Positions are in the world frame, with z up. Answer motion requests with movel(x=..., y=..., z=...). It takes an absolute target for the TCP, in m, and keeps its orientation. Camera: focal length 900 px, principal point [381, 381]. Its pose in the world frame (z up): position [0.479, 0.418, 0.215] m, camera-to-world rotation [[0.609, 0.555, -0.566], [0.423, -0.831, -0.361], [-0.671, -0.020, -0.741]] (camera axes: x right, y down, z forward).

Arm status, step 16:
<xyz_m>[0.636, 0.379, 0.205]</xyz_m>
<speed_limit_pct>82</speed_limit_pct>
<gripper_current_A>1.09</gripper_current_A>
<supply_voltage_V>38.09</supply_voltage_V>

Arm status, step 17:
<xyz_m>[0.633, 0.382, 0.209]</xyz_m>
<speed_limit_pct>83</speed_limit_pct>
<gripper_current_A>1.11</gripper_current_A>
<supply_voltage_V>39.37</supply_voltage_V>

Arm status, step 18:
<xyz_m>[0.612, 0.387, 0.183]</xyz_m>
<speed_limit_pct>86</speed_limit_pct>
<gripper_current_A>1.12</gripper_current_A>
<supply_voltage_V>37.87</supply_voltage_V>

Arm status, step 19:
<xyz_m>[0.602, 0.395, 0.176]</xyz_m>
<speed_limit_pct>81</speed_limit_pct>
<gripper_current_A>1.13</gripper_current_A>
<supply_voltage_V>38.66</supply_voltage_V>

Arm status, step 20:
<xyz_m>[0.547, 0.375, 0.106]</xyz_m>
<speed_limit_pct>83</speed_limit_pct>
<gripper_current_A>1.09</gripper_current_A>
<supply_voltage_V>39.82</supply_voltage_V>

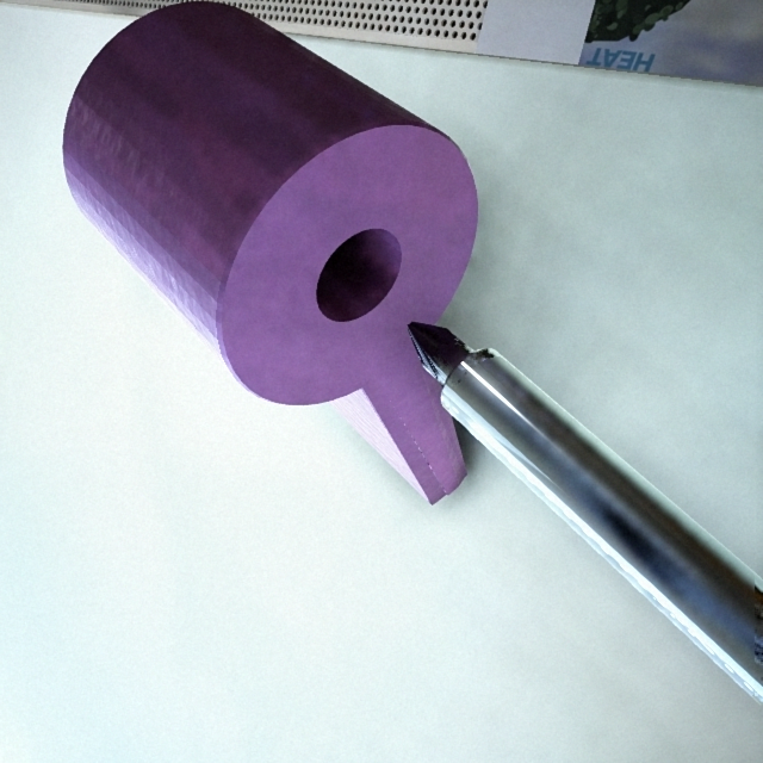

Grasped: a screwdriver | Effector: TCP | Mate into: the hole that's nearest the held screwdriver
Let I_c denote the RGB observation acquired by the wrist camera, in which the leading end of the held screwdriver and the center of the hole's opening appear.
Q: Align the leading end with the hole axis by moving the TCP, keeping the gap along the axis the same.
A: movel(x=0.547, y=0.378, z=0.112)
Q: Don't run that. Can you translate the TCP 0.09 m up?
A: movel(x=0.547, y=0.375, z=0.196)
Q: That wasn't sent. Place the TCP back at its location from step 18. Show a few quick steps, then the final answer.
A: Now at [0.547, 0.375, 0.106]
Move by [0.065, 0.012, 0.077]
x: 0.547 + 0.065 = 0.612
y: 0.375 + 0.012 = 0.387
z: 0.106 + 0.077 = 0.183
=> movel(x=0.612, y=0.387, z=0.183)
